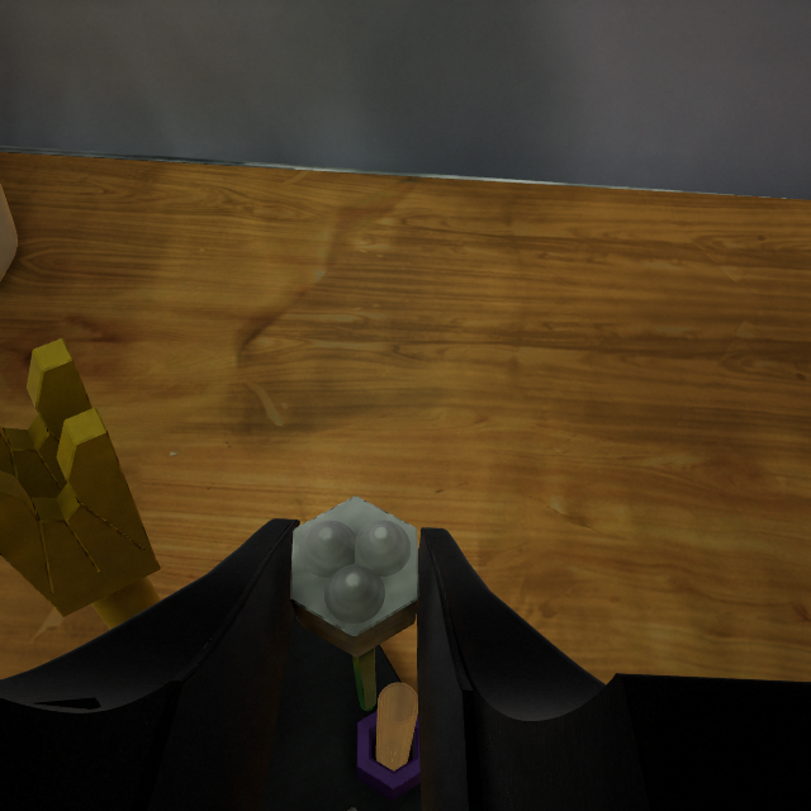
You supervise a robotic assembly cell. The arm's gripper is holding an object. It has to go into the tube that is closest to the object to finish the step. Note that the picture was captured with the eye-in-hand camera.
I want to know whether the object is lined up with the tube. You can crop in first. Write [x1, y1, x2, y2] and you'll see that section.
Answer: [280, 610, 450, 780]
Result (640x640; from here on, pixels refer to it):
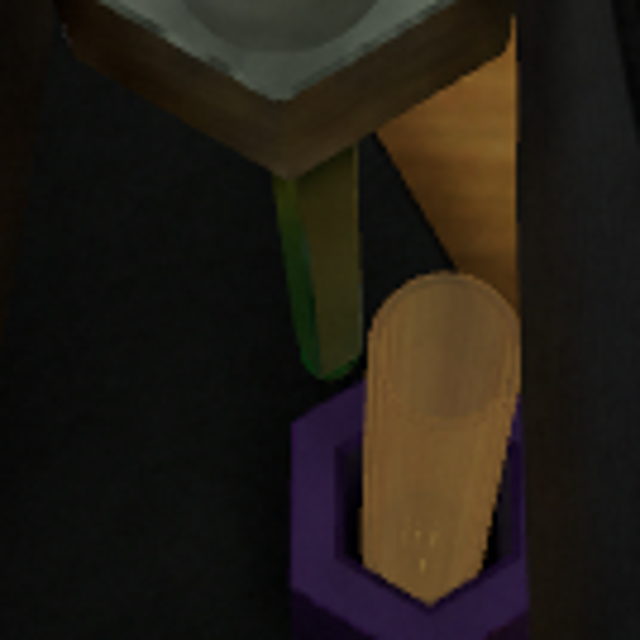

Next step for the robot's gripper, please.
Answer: Swing the object's top 6° up in the image, pivoting on its lower end. Shift the object 9.3 mm right. Then slide it straight in.
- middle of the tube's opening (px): [446, 350]
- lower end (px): [330, 353]
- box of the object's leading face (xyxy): [303, 326, 356, 382]
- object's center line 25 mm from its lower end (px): [325, 302]
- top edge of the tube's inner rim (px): [446, 283]
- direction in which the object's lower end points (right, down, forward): [-0.03, 0.47, 0.88]
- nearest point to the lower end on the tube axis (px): [446, 345]
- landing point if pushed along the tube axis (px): [330, 358]
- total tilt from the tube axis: 7°
